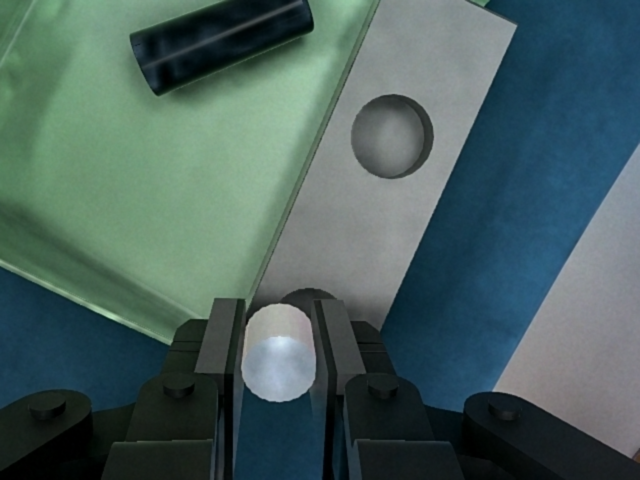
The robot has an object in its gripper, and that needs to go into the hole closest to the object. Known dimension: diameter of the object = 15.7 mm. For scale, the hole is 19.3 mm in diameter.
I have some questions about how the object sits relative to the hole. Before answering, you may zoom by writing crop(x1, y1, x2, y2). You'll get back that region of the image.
crop(140, 200, 370, 430)
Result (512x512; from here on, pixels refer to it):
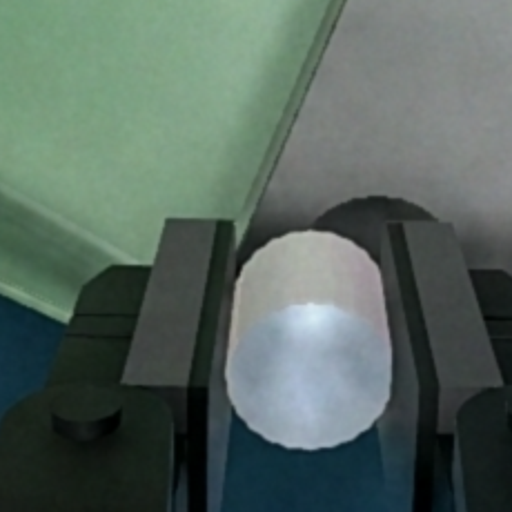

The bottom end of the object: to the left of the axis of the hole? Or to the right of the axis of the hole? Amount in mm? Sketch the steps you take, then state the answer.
Leading end at (310, 299), hole at (376, 284)
Gap along the axis ≈ 5.6 mm
Pushed straight in, it lands at (310, 284)
Its miss has a component of 65.5 px to the left
Scale that way ≈ 9.33 px/mm
Offset = 65.5 / 9.33 = 7.0 mm
=> left, 7.0 mm

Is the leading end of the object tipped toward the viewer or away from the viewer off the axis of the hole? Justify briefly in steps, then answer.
Leading end at (310, 299)
10 mm back along its center line: (310, 346)
If it were straight, that would be at (311, 329)
The difference has a component of 16.6 px away from the viewer
At about 9.98 px/mm, that's 16.6 / 9.98 = 1.7 mm
Its rear end leans asin(1.7 / 10) = 10° that way, so its leading end points toward the viewer
=> toward

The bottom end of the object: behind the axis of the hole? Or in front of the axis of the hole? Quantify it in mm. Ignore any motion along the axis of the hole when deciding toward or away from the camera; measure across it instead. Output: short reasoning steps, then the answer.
Leading end at (310, 299), hole at (376, 284)
Gap along the axis ≈ 5.6 mm
Pushed straight in, it lands at (310, 284)
Its miss has a component of 6.7 px toward the viewer
Scale that way ≈ 9.02 px/mm
Offset = 6.7 / 9.02 = 0.7 mm
=> in front, 0.7 mm
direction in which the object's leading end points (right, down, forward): [-0.06, -0.31, 0.95]
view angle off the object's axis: 26°
